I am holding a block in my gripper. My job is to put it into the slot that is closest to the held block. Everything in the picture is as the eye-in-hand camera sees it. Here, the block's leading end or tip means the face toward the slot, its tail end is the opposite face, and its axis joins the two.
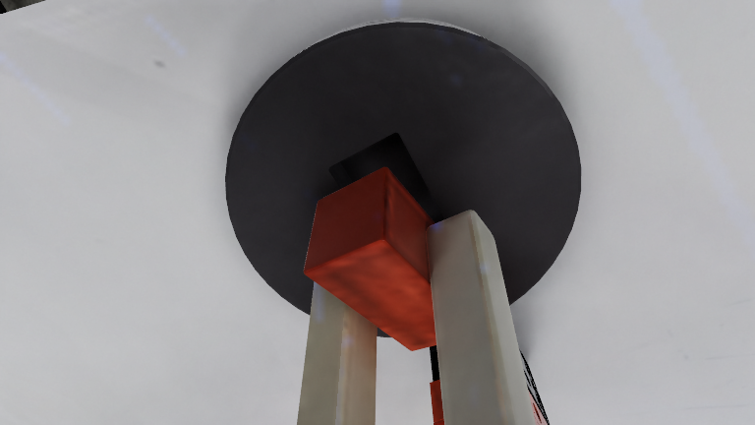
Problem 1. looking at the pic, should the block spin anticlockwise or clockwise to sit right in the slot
clockwise
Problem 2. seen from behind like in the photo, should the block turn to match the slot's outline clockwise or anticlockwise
clockwise
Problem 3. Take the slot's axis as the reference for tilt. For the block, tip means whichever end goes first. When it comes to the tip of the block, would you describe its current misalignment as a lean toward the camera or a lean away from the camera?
Toward
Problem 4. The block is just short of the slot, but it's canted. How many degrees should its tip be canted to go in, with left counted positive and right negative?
+2°
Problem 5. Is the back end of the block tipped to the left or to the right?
left
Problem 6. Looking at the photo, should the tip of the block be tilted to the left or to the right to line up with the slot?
To the left.
